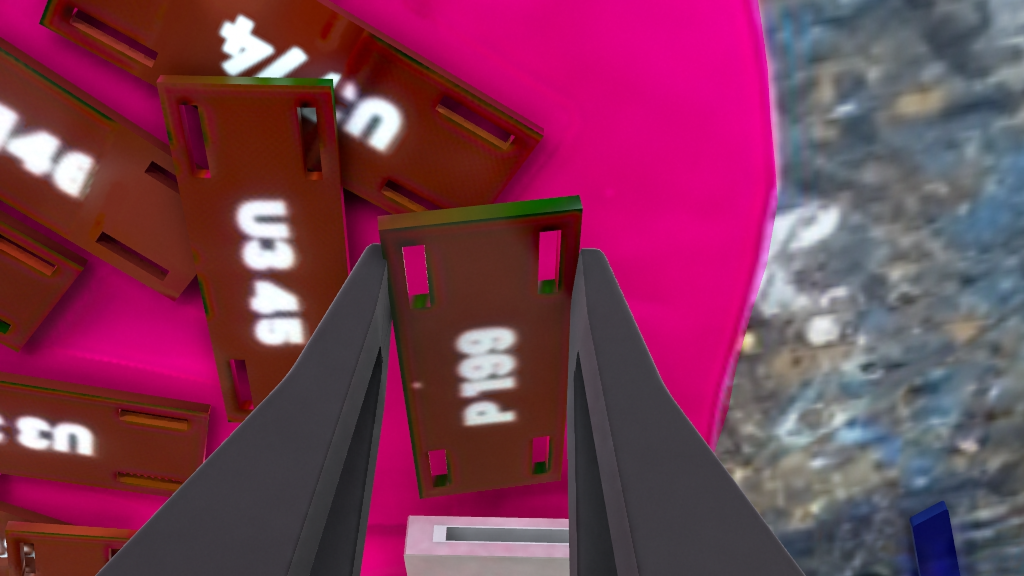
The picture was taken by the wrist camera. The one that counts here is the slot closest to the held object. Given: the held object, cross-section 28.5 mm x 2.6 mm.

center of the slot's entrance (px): [514, 535]
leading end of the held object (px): [489, 483]
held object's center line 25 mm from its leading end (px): [487, 418]
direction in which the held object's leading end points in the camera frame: [0.00, 0.62, 0.78]
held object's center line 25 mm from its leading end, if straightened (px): [486, 411]
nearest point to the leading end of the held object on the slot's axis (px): [514, 490]
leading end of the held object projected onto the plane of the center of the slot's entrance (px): [491, 528]
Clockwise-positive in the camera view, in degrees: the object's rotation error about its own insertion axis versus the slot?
-10°
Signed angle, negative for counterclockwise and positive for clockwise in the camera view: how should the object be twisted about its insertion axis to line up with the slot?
10°
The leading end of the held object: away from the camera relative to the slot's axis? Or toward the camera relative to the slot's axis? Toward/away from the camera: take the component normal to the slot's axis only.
away
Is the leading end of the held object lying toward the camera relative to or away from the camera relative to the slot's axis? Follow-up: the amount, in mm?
away, 1.7 mm
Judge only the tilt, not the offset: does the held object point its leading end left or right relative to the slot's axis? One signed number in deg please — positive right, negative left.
0
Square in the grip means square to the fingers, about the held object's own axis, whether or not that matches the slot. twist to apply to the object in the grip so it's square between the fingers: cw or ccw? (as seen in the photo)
cw
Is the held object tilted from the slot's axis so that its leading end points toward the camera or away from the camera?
away
